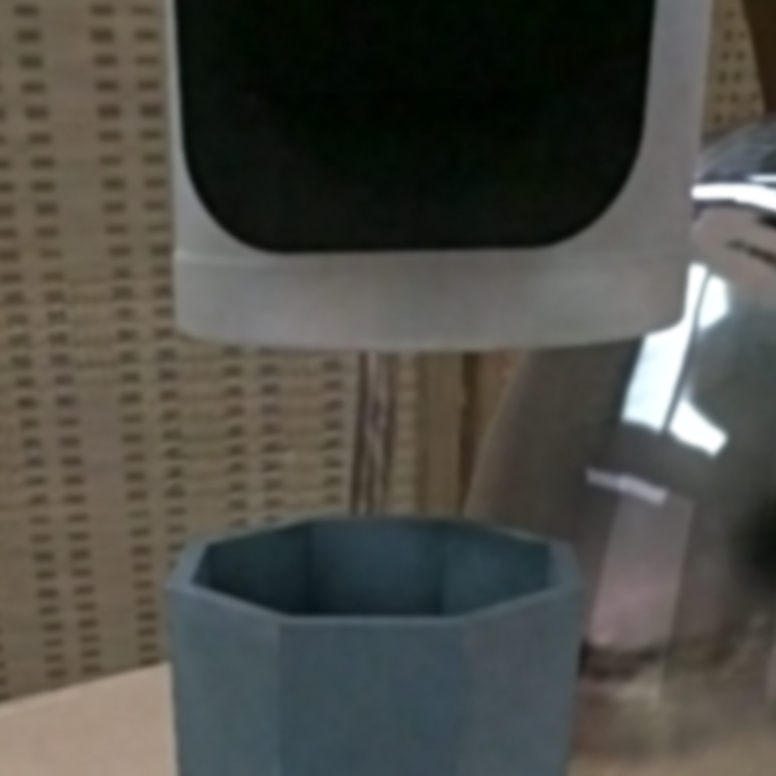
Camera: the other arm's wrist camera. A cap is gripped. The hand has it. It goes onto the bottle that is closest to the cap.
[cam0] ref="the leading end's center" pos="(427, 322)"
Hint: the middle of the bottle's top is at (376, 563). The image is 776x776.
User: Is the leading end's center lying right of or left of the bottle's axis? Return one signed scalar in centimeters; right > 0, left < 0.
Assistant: 0.3
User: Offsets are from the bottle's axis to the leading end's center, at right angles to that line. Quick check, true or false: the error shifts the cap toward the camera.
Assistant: False
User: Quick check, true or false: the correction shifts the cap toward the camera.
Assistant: True
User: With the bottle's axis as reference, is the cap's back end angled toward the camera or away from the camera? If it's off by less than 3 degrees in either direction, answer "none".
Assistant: none
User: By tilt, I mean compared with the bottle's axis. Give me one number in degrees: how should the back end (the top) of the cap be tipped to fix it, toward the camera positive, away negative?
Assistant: +2°
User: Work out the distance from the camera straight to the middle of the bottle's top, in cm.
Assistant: 9.9 cm
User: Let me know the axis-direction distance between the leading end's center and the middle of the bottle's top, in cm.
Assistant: 1.3 cm
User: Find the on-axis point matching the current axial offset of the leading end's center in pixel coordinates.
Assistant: (379, 343)
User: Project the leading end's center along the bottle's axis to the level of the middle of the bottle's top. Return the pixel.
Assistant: (420, 528)
